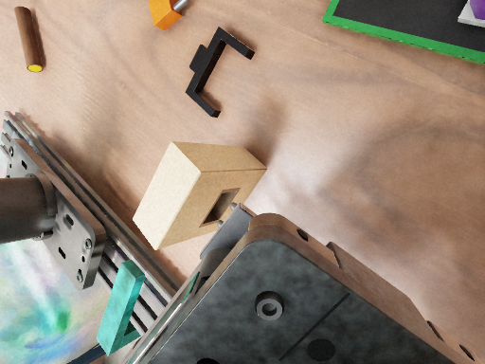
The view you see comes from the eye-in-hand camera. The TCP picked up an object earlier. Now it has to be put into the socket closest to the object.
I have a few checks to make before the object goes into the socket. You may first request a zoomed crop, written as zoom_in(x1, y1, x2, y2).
zoom_in(170, 160, 270, 260)
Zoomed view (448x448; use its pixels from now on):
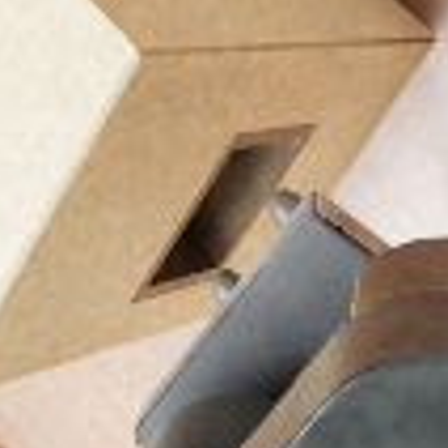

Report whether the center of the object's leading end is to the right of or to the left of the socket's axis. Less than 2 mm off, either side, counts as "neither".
neither

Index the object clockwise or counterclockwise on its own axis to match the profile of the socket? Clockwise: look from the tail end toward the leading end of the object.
Counterclockwise

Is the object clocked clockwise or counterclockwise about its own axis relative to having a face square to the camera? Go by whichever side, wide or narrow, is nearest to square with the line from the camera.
Counterclockwise

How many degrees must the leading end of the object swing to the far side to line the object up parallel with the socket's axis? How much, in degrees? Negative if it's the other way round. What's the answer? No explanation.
-2.1

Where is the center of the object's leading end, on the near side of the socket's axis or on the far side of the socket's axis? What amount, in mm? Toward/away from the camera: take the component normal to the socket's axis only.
9.3 mm to the near side

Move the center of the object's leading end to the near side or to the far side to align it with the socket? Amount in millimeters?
9.3 mm to the far side
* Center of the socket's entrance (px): (225, 212)
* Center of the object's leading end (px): (247, 237)
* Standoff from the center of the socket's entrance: 8.8 mm
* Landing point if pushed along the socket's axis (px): (207, 193)
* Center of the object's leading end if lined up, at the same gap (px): (263, 254)
